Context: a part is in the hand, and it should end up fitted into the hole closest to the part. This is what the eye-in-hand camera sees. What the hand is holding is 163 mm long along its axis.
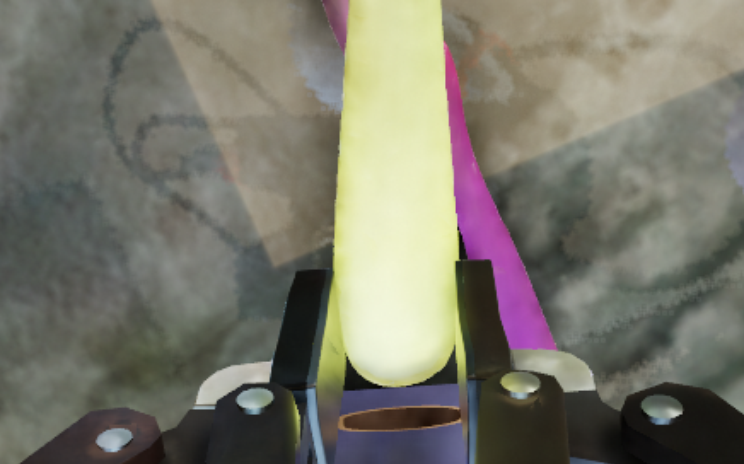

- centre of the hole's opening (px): (402, 418)
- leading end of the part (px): (400, 384)
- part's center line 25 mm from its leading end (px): (396, 271)
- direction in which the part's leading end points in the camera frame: [0.03, 0.84, 0.54]
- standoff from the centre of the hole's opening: 10.5 mm
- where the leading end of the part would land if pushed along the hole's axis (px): (401, 420)
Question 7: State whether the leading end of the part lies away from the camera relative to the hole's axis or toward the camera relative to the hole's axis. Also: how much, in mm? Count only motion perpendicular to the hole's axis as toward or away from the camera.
toward, 0.6 mm
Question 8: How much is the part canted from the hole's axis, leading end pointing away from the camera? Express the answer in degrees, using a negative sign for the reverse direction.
-10
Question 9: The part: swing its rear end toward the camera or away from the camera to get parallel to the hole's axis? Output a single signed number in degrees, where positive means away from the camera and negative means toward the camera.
-10
